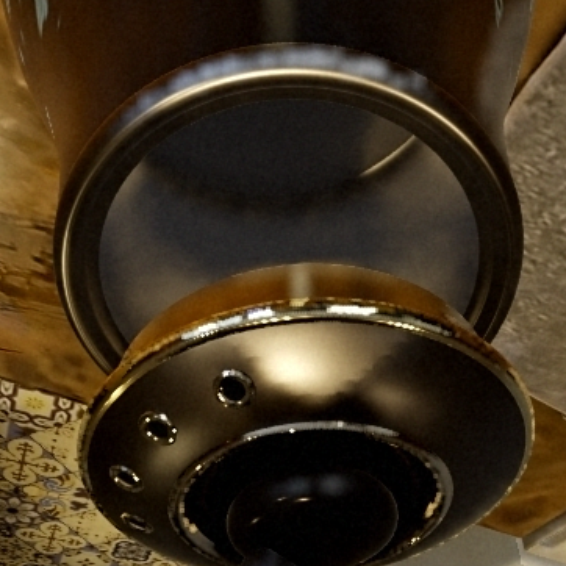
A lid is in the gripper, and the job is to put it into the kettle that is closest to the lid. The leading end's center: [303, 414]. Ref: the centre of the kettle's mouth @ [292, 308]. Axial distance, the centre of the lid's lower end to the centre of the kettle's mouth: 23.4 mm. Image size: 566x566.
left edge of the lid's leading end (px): [119, 429]
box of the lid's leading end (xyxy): [113, 260, 488, 511]
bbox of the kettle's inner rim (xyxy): [72, 85, 503, 438]
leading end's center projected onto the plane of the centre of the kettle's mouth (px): [297, 327]
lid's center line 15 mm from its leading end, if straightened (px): [308, 479]
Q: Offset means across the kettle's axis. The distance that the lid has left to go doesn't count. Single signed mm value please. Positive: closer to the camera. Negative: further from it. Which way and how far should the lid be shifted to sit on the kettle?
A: 5
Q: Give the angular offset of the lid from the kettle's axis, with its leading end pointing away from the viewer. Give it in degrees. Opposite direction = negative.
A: -1
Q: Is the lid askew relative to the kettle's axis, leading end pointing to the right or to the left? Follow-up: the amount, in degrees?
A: 1 degree left
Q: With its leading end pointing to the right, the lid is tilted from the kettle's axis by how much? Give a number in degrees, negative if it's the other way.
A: -1
